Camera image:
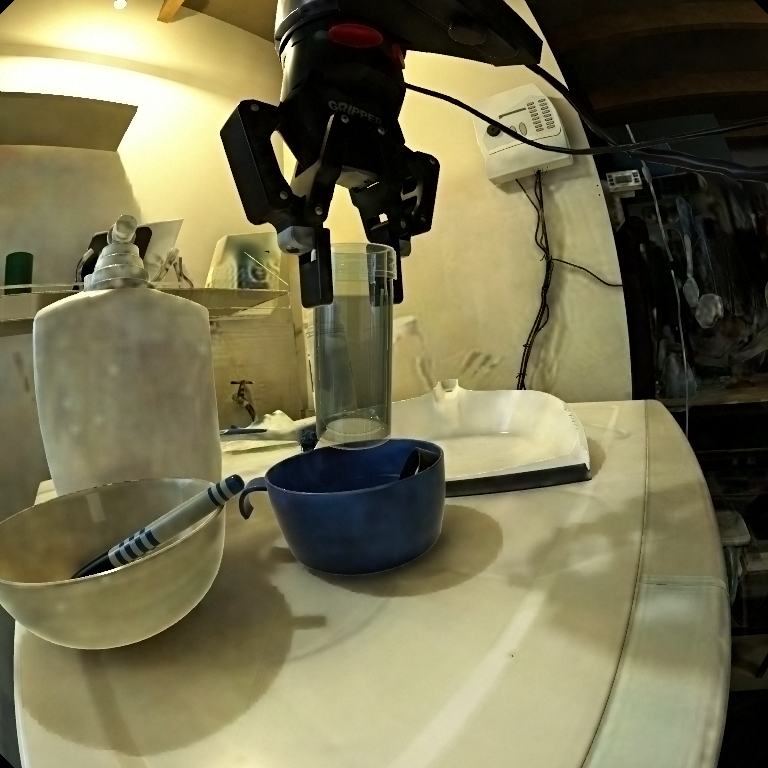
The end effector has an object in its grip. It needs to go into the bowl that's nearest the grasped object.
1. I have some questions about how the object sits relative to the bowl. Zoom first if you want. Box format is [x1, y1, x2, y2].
[120, 220, 530, 630]
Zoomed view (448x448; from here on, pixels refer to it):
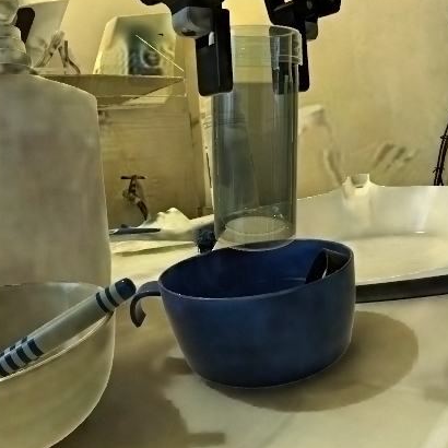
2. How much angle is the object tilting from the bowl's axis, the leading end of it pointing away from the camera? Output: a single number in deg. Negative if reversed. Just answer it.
10
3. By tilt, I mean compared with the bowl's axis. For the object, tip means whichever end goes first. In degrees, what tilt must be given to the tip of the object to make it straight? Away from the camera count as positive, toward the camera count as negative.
-10°
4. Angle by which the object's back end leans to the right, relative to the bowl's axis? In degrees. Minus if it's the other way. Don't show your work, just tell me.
7
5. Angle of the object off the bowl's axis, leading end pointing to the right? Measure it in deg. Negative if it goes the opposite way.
-7
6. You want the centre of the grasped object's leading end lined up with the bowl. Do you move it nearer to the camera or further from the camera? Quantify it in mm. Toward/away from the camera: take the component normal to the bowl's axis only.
Unclear from this view: probably between 1.0 mm further and 11.0 mm further. I'd look again from closer, or from another side.
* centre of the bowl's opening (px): (254, 263)
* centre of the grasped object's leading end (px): (255, 236)
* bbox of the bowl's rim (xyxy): [161, 239, 350, 297]
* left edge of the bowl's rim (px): (161, 274)
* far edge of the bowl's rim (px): (252, 243)
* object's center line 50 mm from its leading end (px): (254, 140)
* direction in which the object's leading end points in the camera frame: [-0.01, 0.98, 0.22]
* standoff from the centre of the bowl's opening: 15.9 mm
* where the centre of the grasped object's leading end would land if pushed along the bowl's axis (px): (259, 265)
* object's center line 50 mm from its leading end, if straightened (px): (242, 140)
